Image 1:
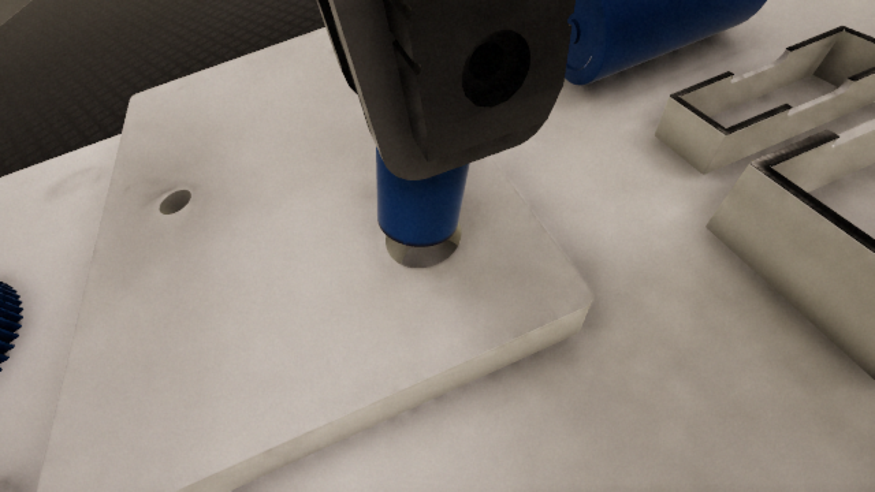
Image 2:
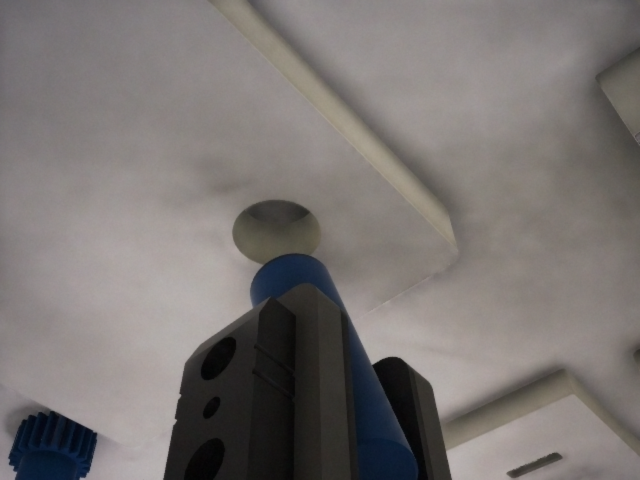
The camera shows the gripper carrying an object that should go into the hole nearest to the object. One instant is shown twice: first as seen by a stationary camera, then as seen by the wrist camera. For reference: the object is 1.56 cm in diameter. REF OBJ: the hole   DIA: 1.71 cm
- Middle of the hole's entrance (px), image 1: (422, 235)
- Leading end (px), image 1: (417, 219)
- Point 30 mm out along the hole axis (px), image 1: (386, 124)
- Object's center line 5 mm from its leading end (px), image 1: (419, 199)
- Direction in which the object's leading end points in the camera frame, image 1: [-0.10, 0.69, 0.72]
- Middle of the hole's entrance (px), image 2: (276, 234)
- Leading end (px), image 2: (290, 288)
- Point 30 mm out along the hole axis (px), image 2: (273, 354)
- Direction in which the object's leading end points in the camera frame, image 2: [-0.22, -0.46, 0.86]
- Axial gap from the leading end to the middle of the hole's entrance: 11.1 mm
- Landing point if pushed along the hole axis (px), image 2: (291, 249)
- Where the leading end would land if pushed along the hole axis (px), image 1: (428, 251)
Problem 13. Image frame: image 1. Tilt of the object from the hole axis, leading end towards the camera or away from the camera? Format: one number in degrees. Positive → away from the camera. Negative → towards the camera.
-4.5
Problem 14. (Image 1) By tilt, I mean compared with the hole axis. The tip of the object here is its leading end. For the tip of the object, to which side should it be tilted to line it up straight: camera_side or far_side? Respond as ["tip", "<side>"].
["tip", "far_side"]
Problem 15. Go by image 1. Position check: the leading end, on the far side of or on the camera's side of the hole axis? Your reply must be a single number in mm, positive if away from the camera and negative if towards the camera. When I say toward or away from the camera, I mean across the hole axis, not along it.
-4.7
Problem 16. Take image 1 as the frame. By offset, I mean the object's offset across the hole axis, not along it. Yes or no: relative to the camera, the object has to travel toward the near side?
No
